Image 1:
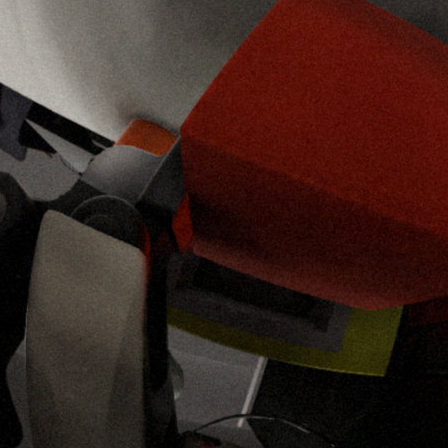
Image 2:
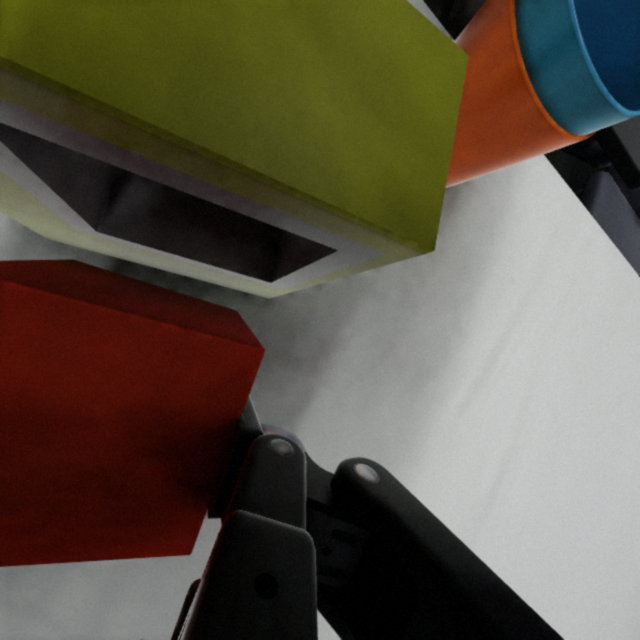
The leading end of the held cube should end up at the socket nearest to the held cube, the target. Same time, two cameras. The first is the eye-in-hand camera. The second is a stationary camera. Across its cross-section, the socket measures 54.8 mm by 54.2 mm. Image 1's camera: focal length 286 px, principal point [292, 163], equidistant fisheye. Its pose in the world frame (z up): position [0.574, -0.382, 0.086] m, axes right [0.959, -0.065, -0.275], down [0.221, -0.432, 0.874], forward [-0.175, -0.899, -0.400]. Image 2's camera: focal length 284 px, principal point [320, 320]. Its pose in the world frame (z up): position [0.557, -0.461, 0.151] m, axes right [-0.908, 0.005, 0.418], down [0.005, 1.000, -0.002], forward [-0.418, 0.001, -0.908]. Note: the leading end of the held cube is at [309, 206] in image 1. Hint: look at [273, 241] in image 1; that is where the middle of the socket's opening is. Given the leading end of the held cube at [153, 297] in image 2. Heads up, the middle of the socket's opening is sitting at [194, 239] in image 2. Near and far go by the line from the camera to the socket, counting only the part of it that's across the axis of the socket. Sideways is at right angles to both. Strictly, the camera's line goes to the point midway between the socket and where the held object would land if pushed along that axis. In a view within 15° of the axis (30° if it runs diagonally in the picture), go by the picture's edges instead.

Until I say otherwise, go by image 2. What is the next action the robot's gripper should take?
Swing the held cube's rear end 3° right and 12° to the near side, pivoting on its leading end. Shift the held cube 5.7 mm right and 12.3 mm to the near side. Then slide it straight in.
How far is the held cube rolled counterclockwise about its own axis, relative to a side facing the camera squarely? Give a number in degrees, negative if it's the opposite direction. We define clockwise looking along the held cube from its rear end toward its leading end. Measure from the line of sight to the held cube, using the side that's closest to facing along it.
+5
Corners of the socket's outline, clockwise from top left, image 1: [226, 150], [360, 194], [326, 332], [175, 288]
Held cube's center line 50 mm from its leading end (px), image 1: [400, 95]
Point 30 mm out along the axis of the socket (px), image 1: [284, 228]
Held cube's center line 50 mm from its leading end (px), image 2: [98, 461]
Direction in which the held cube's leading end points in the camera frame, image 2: [0.35, -0.94, -0.06]
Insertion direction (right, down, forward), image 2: [0.21, -0.97, 0.10]
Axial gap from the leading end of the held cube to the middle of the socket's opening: 16.0 mm
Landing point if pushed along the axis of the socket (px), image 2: [168, 242]
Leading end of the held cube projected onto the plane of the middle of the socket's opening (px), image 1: [300, 216]
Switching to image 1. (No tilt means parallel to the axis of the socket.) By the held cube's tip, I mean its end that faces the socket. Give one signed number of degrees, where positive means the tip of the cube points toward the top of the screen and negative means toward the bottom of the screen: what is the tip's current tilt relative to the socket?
-10
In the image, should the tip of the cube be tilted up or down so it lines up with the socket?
up
